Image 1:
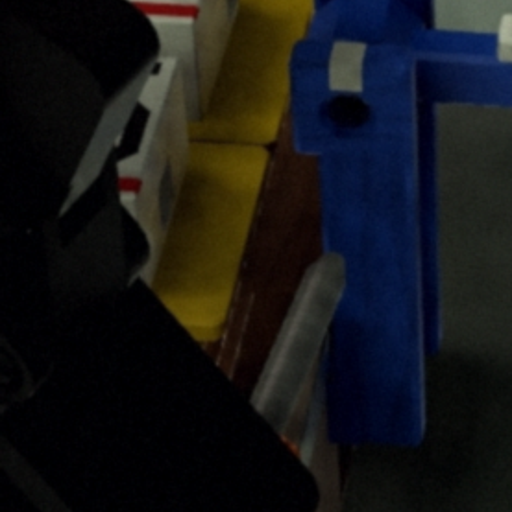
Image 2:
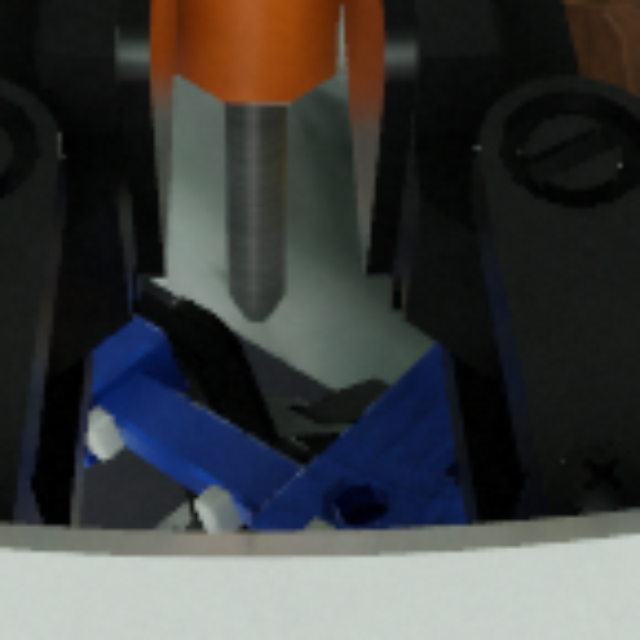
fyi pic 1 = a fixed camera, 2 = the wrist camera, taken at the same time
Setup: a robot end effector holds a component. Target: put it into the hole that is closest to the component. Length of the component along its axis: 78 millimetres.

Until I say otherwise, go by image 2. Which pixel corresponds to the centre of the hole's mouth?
(359, 499)

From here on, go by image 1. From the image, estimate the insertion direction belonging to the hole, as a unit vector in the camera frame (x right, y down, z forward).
[0.12, -0.62, 0.77]

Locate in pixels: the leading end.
(334, 257)

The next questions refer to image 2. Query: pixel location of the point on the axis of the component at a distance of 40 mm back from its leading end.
(255, 23)

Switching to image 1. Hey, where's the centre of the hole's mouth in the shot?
(347, 115)

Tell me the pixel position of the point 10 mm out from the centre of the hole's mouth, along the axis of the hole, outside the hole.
(337, 156)

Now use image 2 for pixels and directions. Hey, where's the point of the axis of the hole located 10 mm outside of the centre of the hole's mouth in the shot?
(340, 453)

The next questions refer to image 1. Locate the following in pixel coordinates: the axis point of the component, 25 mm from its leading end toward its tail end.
(277, 390)

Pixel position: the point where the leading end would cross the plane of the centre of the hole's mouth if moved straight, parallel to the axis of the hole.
(370, 110)

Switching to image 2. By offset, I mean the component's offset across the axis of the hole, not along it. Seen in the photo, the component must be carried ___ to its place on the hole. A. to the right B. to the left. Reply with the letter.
A

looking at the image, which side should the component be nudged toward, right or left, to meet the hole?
right

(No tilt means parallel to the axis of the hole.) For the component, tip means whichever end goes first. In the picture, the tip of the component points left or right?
left

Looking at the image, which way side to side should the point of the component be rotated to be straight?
Right

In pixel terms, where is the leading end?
(256, 314)

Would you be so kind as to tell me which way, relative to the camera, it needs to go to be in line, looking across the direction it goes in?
Toward the camera

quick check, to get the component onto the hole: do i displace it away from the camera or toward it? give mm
toward the camera, 2 mm

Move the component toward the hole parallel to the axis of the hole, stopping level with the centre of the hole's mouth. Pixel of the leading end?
(328, 494)

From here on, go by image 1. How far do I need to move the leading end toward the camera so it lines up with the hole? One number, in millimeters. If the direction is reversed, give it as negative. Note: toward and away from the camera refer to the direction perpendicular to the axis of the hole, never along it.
-2

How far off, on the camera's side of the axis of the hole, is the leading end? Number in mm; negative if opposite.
2
